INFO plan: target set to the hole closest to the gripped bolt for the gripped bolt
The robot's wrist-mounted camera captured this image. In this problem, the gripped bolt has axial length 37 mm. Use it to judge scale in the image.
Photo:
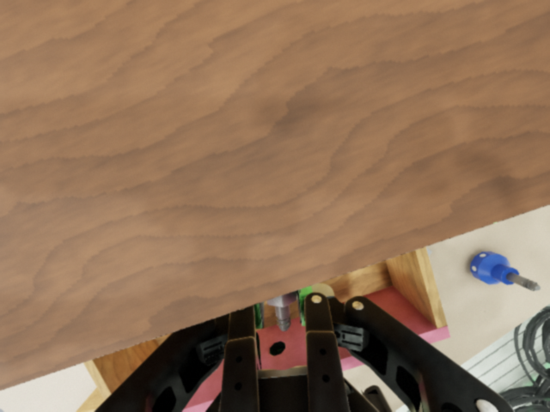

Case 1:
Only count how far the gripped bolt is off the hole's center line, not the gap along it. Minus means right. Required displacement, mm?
9.5 mm

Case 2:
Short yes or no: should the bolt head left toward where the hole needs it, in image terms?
Yes

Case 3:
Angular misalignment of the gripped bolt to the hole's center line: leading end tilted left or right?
left

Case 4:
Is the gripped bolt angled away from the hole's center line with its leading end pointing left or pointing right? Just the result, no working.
left

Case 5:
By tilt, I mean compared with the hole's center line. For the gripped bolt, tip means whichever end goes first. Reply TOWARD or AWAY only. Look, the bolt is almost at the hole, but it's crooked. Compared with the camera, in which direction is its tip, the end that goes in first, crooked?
AWAY

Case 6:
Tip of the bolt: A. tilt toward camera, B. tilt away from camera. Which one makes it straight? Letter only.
A

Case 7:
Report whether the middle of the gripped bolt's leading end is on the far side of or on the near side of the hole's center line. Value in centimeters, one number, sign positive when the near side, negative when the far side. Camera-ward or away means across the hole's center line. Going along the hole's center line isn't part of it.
-0.09

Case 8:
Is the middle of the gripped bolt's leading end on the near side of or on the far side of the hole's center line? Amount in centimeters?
0.09 cm to the far side
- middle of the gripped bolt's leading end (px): [284, 329]
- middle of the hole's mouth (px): [277, 347]
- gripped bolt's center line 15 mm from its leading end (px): [282, 309]
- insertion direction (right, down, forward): [0.34, 0.93, 0.15]
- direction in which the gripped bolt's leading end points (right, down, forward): [0.11, 0.98, 0.16]
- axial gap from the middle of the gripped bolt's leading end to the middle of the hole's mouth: 0.90 cm
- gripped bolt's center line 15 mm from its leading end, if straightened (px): [277, 310]
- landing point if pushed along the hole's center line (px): [289, 339]
